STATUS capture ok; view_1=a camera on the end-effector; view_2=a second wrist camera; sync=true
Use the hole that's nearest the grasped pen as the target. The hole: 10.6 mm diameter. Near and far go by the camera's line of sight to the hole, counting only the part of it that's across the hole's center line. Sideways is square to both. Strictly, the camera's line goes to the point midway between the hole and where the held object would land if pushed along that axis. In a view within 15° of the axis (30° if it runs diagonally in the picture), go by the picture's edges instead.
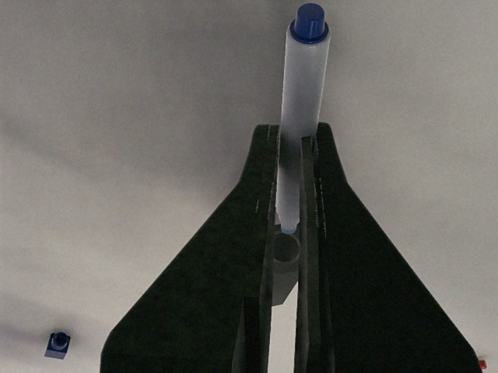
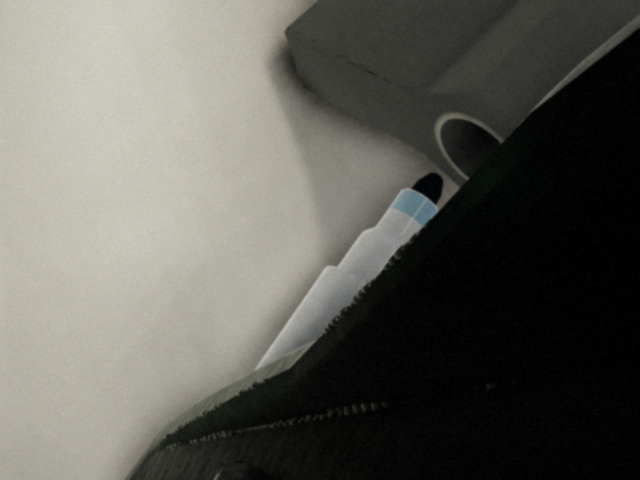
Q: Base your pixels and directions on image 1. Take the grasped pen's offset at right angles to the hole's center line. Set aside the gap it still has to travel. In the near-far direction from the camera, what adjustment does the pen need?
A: Move it nearer the camera.

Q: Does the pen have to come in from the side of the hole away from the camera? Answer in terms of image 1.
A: Yes

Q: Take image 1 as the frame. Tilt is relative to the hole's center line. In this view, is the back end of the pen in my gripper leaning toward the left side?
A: Yes

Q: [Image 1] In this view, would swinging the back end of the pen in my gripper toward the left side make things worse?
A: Yes

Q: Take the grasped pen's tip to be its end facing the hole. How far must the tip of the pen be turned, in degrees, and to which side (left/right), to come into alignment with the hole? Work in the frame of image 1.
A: 10.0 degrees, left
